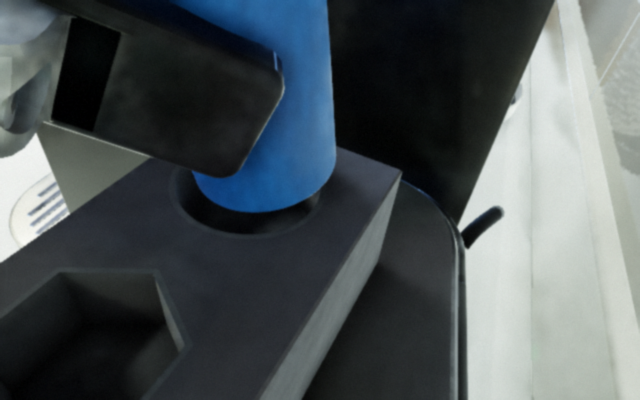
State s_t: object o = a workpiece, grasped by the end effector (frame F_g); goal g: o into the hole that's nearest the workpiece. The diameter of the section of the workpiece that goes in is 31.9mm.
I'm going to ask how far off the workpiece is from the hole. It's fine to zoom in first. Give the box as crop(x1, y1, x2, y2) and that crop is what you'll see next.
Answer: crop(150, 0, 480, 330)
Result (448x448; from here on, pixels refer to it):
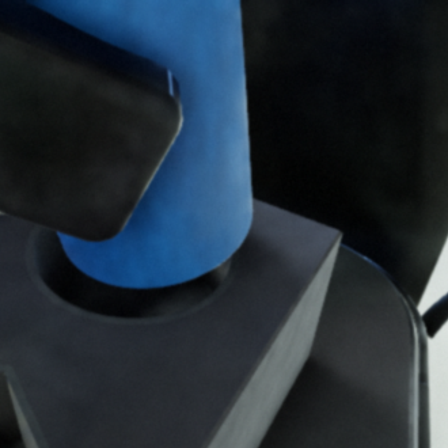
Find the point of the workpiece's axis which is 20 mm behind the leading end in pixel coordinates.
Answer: (131, 112)
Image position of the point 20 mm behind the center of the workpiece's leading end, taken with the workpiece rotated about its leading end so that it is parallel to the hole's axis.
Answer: (158, 107)
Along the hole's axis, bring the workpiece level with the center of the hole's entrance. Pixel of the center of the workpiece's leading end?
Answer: (157, 249)
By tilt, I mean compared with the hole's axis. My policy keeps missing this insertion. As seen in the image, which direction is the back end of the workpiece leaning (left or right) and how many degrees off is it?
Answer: Left, 10.7 degrees
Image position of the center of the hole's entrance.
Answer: (134, 246)
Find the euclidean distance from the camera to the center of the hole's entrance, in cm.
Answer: 10.3 cm
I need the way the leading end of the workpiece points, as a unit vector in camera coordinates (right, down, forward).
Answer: [0.09, 0.69, 0.72]
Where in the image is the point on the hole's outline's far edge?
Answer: (135, 189)
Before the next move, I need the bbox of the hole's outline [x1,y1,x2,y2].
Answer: [33, 190, 231, 317]
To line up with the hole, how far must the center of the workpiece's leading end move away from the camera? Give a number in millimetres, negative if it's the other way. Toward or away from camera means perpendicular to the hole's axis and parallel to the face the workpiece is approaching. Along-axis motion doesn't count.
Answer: 0.7
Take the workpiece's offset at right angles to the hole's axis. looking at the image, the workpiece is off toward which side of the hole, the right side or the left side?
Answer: the right side
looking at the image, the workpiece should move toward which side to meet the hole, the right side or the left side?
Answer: the left side
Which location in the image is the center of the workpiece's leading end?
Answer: (157, 219)
